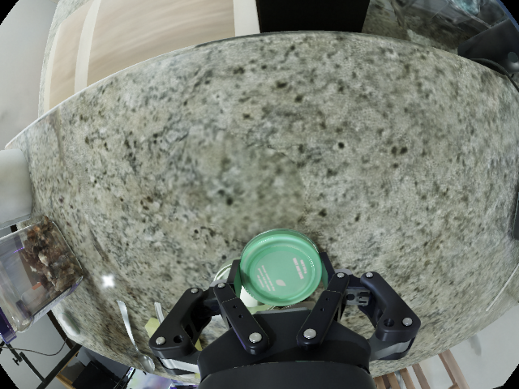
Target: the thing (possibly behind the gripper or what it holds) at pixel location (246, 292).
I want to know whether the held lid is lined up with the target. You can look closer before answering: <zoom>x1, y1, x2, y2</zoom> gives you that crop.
<zoom>130, 100, 380, 350</zoom>
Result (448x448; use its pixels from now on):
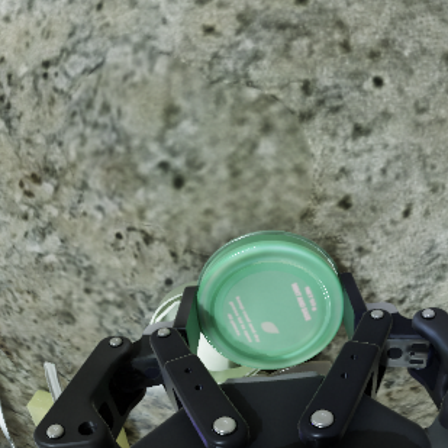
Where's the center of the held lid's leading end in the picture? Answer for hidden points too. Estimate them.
(269,298)
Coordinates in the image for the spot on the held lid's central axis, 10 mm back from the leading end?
(270,309)
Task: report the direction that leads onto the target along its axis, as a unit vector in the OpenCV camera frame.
[0.08, -0.21, 0.98]
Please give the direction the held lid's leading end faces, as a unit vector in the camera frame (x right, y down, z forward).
[0.07, -0.18, 0.98]
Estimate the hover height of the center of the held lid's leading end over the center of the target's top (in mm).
3.1
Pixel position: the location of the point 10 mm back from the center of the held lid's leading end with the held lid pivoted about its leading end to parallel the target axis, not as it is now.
(270,309)
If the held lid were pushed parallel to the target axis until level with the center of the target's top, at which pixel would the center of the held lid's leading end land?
(269,295)
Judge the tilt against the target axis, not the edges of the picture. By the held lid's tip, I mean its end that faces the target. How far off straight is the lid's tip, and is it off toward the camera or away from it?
2°, away from the camera
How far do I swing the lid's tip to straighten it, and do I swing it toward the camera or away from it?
2°, toward the camera
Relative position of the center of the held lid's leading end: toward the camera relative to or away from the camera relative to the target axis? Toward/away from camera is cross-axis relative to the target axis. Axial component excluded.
Toward
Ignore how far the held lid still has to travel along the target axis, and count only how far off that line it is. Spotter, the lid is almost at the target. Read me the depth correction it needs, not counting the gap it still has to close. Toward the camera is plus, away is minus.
-35.5 mm
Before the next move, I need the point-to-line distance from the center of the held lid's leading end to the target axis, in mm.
45.5
